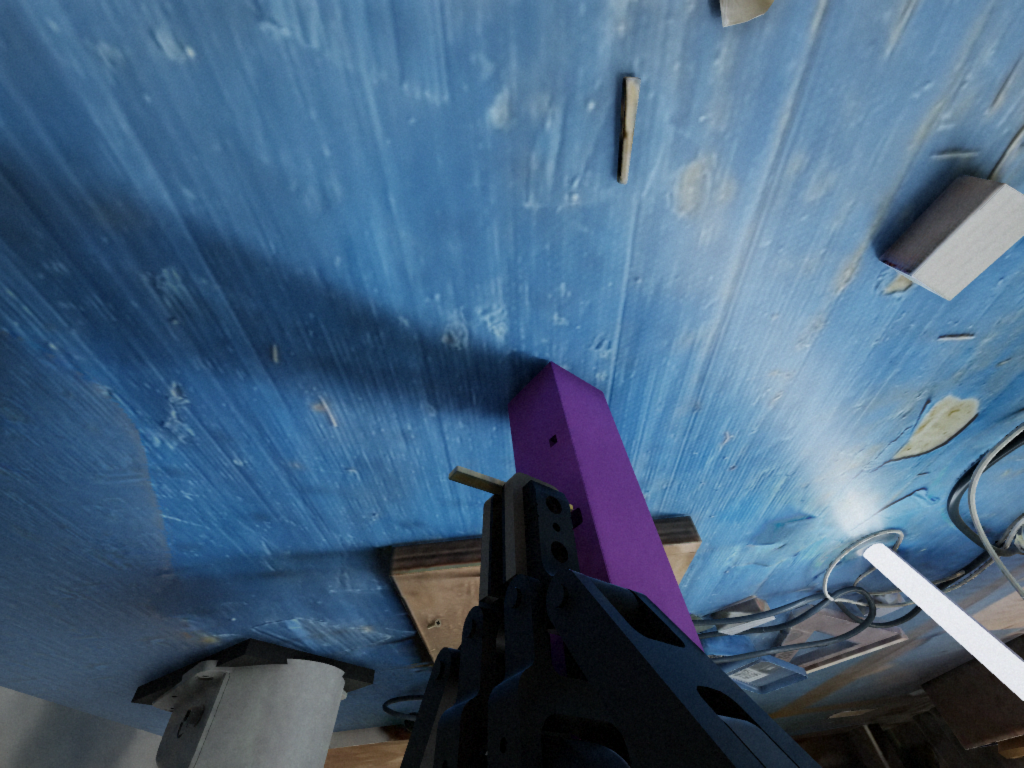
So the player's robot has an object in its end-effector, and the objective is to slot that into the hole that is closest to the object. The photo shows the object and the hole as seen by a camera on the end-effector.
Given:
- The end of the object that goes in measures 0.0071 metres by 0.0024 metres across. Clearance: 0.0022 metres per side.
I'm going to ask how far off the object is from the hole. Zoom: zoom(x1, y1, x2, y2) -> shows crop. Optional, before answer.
zoom(530, 460, 630, 560)
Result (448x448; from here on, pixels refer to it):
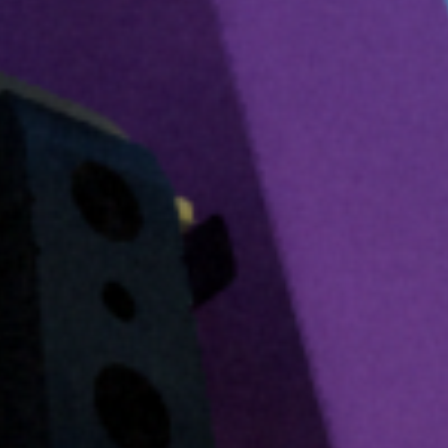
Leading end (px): [176, 230]
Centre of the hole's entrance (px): [184, 275]
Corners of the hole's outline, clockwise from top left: [132, 271], [221, 207], [239, 279], [146, 342]
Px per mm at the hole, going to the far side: 8.0
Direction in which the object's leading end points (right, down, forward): [0.83, 0.38, 0.41]
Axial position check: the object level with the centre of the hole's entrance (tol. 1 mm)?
Yes
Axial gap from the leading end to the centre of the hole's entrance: 0.5 mm
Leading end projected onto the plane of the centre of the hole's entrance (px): [180, 231]
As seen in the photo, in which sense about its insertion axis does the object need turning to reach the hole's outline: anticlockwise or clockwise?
anticlockwise
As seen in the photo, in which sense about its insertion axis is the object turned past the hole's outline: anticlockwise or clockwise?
clockwise
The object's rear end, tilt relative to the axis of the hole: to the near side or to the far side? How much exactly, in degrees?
Far side, 4°
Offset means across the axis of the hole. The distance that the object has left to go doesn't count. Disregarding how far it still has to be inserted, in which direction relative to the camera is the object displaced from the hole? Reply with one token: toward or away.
away
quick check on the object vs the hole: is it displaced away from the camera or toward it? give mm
away from the camera, 2.1 mm
